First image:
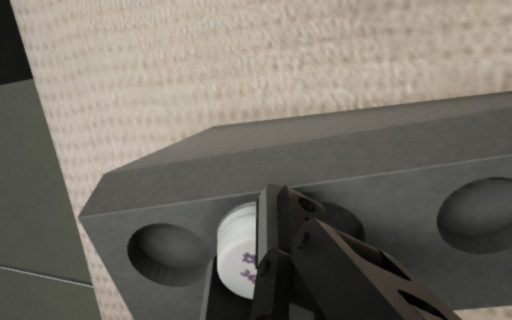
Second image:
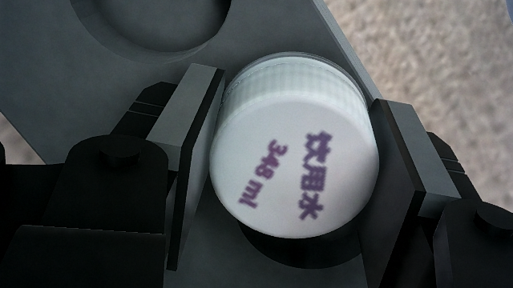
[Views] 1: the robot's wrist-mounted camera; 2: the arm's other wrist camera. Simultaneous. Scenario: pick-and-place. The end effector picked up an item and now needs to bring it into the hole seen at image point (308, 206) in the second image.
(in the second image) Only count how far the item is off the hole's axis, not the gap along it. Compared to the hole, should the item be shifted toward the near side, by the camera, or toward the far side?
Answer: Toward the far side, 21 mm.
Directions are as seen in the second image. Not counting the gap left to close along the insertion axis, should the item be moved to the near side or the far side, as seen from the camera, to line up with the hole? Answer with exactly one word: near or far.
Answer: far
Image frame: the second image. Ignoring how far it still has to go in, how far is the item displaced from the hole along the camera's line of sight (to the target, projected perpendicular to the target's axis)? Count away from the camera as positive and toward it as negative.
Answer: -21 mm
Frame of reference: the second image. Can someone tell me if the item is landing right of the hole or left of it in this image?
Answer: It's landing left of it.
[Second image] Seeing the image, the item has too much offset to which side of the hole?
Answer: The left
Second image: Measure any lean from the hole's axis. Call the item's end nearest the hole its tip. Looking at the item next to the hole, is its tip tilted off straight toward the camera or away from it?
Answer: Its tip is tilted off toward the camera.
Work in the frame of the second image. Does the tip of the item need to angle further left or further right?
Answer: Further right
